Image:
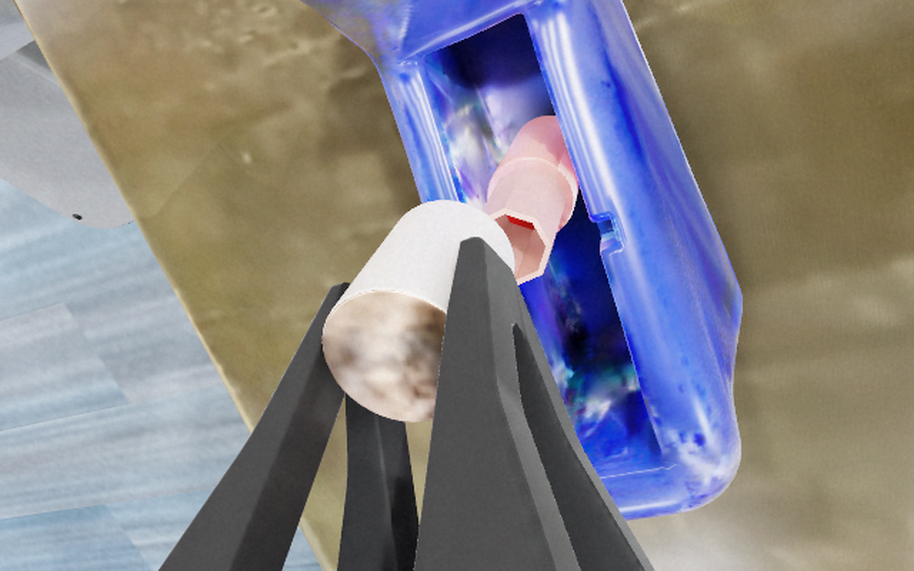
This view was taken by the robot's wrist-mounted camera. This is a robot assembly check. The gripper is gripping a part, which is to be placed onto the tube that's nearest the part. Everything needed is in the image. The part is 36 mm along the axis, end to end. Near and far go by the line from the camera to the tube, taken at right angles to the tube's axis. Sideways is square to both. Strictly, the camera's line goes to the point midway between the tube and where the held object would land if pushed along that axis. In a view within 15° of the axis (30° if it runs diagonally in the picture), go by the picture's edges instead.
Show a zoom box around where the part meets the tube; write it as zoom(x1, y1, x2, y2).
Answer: zoom(310, 20, 710, 420)
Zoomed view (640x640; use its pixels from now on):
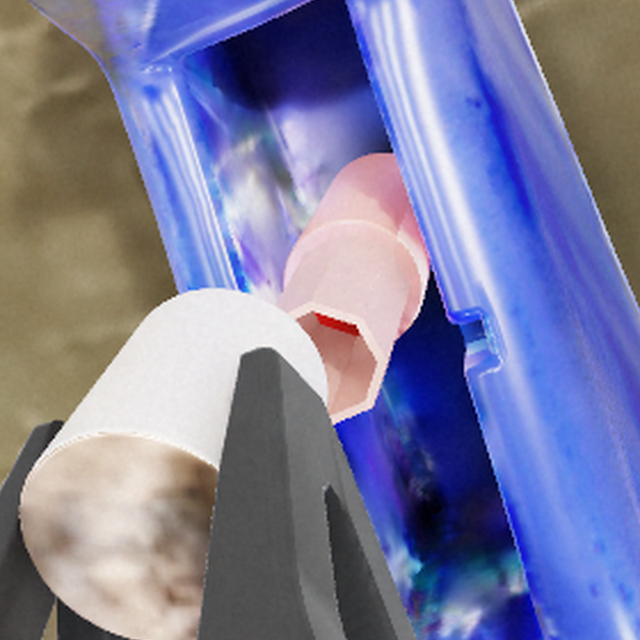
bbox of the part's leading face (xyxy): [129, 286, 328, 470]
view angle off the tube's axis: 27°
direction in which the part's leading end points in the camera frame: [0.24, -0.48, 0.84]
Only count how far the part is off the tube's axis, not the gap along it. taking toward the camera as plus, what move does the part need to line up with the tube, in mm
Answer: -8.1 mm
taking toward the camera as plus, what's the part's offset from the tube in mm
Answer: +8.1 mm
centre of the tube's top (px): (319, 365)
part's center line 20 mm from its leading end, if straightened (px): (182, 460)
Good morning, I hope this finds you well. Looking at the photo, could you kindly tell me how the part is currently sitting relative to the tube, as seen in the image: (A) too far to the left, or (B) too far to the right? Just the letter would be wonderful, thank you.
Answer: A
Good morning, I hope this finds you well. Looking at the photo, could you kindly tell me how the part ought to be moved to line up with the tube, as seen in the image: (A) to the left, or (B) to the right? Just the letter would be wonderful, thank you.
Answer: B
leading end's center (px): (227, 382)
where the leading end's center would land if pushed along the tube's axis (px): (278, 291)
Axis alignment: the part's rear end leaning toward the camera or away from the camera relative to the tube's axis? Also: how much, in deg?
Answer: 1° away
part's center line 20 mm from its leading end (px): (182, 463)
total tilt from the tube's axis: 1°
